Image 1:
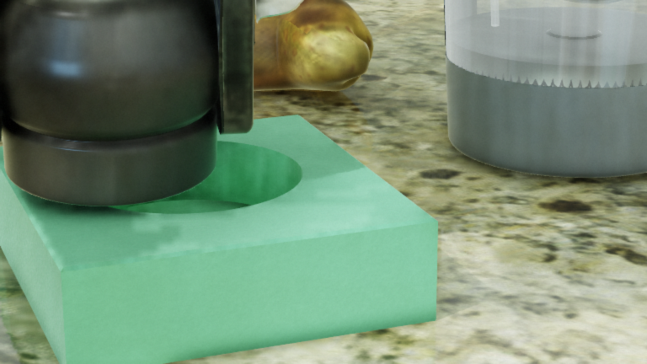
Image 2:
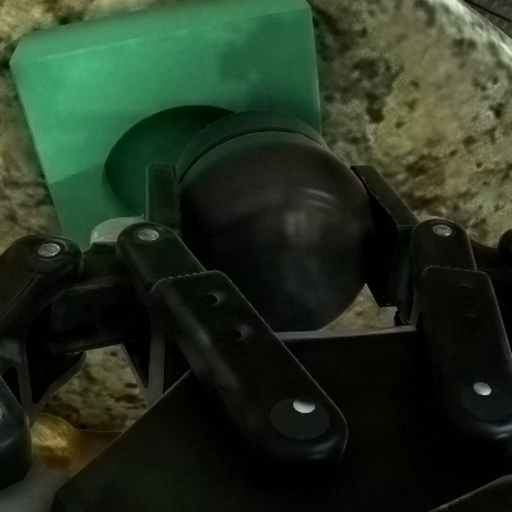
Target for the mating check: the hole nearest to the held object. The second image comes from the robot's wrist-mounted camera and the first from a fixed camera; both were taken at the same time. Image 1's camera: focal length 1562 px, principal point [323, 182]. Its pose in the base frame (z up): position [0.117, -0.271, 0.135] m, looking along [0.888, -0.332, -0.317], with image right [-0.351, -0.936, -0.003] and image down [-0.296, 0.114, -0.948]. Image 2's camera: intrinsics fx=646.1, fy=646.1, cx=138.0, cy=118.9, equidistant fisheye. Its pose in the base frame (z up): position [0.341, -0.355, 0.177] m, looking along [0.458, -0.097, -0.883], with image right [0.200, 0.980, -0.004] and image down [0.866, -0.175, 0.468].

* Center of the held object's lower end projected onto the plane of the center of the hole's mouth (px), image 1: [112, 182]
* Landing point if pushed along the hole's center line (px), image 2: [252, 178]
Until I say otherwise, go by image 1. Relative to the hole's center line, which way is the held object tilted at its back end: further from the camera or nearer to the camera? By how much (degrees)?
Nearer, 5°
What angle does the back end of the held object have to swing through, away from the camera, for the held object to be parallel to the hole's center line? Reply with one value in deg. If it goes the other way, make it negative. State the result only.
5
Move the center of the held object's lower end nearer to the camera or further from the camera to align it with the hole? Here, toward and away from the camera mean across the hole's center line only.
Further
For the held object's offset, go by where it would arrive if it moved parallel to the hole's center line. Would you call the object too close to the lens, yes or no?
Yes
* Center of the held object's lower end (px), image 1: [111, 164]
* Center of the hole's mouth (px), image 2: [193, 188]
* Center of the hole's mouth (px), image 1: [185, 174]
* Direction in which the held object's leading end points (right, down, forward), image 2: [0.01, -0.39, 0.92]
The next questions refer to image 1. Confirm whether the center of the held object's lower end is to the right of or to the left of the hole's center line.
Left
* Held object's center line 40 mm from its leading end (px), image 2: [280, 271]
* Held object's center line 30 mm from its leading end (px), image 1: [106, 36]
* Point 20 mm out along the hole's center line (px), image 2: [198, 231]
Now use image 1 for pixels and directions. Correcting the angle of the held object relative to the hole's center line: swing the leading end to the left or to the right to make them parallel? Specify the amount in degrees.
0°
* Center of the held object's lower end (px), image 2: [254, 186]
